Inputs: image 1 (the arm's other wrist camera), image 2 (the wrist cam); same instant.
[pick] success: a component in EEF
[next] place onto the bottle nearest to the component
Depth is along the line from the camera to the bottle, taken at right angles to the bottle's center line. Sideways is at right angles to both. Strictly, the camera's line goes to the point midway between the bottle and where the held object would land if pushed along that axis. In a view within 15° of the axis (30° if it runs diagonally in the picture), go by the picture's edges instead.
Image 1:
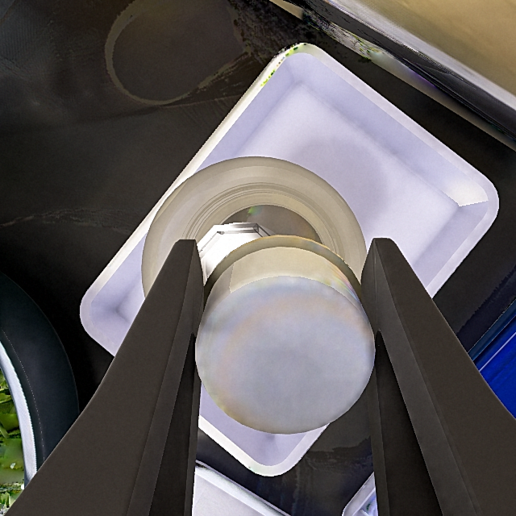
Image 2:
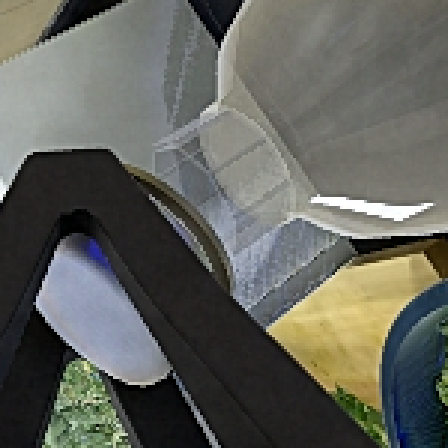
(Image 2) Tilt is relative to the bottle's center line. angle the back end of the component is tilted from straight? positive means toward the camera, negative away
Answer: +9°

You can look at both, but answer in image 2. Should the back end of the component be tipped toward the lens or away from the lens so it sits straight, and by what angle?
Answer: Away from the lens, 9°

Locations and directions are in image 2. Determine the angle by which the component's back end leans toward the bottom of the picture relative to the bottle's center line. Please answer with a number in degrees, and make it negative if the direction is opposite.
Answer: 14

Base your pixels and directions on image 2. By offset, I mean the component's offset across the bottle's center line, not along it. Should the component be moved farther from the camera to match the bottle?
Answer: Yes
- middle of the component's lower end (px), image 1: x=281, y=315
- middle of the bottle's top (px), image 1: x=237, y=275
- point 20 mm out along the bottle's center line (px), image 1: x=229, y=279
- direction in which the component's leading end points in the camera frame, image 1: [0.01, -0.28, 0.96]
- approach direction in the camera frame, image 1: [0.04, 0.01, 1.00]
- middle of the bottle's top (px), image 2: x=191, y=199
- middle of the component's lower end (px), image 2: x=150, y=238
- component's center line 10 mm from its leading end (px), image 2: x=116, y=279
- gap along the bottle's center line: 17 mm
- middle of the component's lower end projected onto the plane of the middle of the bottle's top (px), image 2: x=221, y=191
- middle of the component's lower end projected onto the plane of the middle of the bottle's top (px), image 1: x=281, y=307

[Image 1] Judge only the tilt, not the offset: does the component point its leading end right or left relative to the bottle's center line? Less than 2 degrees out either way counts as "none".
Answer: none
